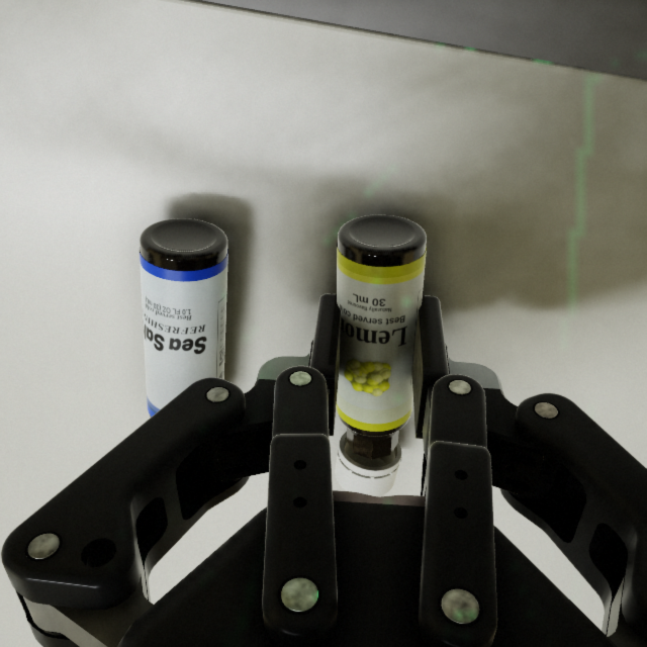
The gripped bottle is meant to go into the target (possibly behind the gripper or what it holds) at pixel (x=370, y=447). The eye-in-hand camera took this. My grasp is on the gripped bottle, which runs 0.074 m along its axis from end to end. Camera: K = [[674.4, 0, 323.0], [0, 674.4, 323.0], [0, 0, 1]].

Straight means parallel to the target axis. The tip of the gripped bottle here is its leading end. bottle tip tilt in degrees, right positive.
7
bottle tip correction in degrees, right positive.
-7
